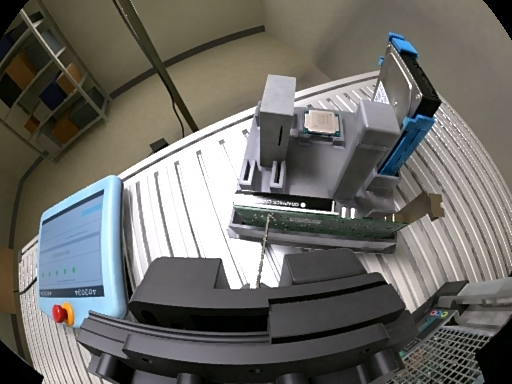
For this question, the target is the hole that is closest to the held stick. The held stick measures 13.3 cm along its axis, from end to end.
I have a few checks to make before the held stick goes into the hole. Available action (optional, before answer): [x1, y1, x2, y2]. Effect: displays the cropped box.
[180, 110, 400, 330]
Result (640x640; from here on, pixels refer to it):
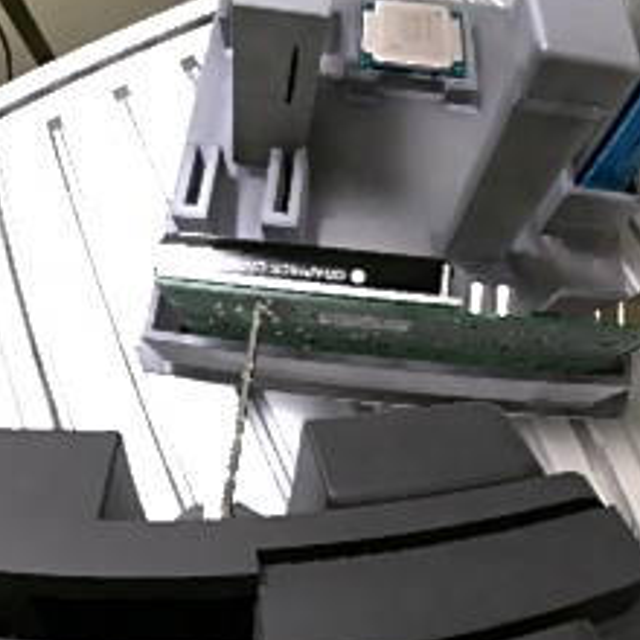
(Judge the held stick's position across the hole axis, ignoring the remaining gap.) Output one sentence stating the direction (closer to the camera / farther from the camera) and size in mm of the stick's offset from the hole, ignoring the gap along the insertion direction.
The stick is 7.9 mm farther from the camera.
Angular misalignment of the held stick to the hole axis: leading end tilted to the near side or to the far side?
far side
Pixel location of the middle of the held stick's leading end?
(256, 321)
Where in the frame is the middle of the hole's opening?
(290, 77)
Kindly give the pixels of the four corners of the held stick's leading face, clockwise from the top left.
(256, 301), (261, 302), (257, 337), (253, 337)
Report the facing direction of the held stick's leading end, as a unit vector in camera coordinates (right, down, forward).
[0.17, -0.87, 0.46]
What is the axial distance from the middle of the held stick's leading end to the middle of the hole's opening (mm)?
86.2 mm
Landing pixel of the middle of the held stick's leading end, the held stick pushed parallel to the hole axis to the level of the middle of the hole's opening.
(290, 90)
